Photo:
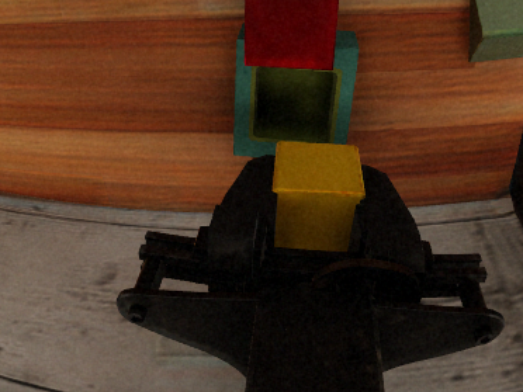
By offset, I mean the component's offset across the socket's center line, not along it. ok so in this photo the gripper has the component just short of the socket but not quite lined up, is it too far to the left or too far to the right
too far to the right
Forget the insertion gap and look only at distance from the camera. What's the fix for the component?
Move it toward the camera.
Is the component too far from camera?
Yes
